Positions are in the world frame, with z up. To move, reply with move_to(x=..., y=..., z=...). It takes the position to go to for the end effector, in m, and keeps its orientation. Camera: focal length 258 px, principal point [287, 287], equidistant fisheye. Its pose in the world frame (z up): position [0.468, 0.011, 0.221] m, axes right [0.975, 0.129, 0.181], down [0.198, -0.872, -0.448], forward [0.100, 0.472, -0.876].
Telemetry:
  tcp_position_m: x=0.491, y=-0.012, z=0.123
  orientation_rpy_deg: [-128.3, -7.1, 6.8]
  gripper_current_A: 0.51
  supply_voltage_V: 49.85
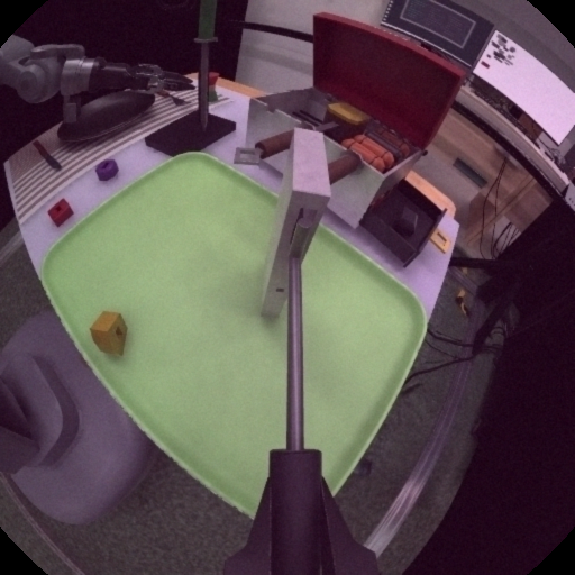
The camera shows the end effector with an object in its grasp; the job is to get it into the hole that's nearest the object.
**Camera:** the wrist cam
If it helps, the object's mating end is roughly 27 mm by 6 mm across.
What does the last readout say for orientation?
[-128.3, -7.1, 6.8]
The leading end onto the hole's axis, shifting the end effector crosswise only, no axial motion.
move_to(x=0.493, y=-0.012, z=0.123)
